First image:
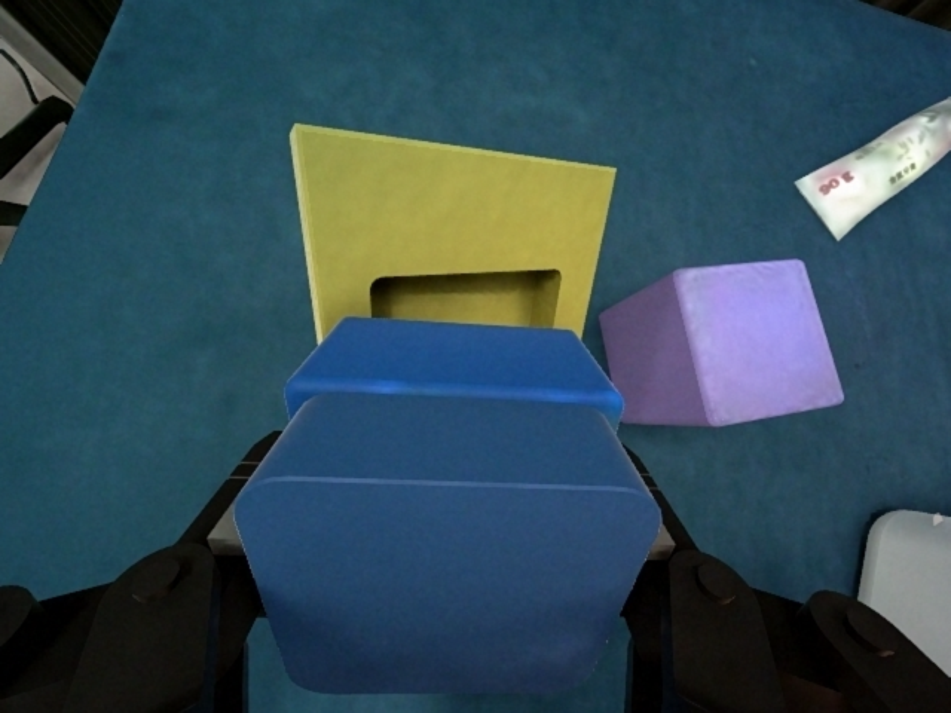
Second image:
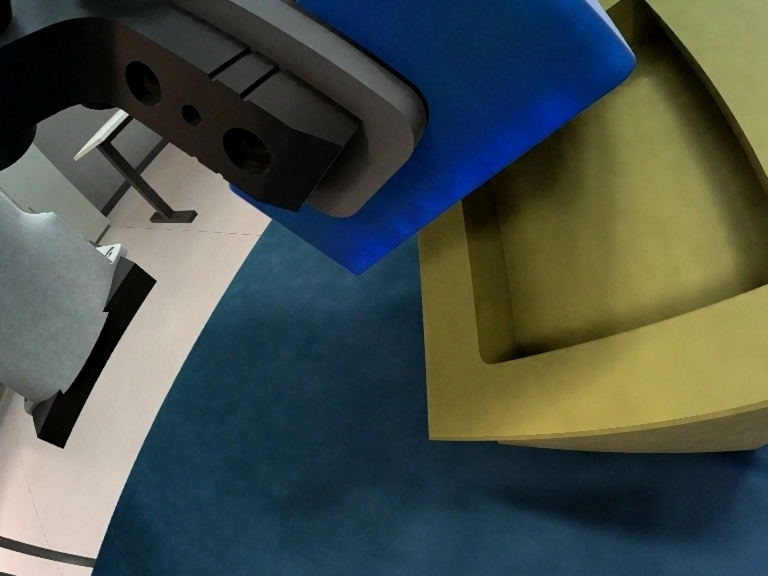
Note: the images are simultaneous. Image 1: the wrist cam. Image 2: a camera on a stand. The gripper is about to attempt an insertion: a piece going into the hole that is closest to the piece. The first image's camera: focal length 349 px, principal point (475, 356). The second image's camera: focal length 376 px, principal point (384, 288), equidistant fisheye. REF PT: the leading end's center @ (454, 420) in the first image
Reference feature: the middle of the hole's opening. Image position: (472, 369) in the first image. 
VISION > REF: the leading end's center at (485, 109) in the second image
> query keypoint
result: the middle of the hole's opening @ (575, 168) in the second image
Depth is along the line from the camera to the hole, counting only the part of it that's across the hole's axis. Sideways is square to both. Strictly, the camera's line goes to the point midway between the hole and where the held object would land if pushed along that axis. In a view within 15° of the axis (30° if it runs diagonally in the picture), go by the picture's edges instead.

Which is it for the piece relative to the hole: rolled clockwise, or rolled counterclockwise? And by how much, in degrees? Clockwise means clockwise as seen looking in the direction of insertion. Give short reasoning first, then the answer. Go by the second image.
Across its leading end, its midline runs from (402, 186) to (604, 9)
Matched to the hole, that would run from (401, 186) to (604, 9)
So it's rolled about 0°
Final answer: 0°
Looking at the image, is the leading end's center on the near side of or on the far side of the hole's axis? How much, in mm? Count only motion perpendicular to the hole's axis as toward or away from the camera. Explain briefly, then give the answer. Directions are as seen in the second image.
The second image: leading end at (485, 109), hole at (575, 168)
The first image: leading end at (454, 420), hole at (472, 369)
Let g be the gap along the axis, d the offset away from the second image's camera, and s the offset downward in the second image
s ≈ 0.2 mm
In the second image it looks 21.4 mm out along the axis: 0.63 g + 0.78 d = 21.4
In the first image it looks 15.0 mm across the axis (down is positive): 0.97 d + 0.24 s = 15.0
Solving: g = 14.9 mm, d = 15.4 mm
Final answer: 15.4 mm to the far side
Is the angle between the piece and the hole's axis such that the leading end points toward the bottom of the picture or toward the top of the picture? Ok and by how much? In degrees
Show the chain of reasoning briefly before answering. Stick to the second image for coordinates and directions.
Leading end at (485, 109)
30 mm back along its center line: (366, 18)
If it were straight, that would be at (353, 42)
The difference has a component of 30.0 px toward the top of the picture
At about 5.26 px/mm, that's 30.0 / 5.26 = 5.7 mm
Its back end leans asin(5.7 / 30) = 11° that way, so its leading end points toward the bottom of the picture
Final answer: 11° down
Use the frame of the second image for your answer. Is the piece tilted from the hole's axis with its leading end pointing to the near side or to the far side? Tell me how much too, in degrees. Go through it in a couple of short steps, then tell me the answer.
If it were straight, the piece would be seen about 55° from end-on
It's seen about 78° from end-on
Its back end leans 78 - 55 = 23° to the far side, so its leading end points to the near side
Final answer: 23° to the near side
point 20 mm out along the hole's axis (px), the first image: (503, 398)
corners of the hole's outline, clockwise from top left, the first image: (368, 277), (563, 269), (536, 425), (381, 470)
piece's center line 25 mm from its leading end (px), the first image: (453, 485)
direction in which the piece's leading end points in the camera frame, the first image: [-0.03, -0.45, 0.89]
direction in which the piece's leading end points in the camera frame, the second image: [0.79, 0.54, 0.28]
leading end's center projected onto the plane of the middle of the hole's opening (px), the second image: (531, 138)
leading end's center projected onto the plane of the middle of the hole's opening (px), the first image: (436, 396)
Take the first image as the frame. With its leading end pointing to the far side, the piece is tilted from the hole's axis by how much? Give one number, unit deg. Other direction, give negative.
15
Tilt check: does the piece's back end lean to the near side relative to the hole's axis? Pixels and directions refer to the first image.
yes
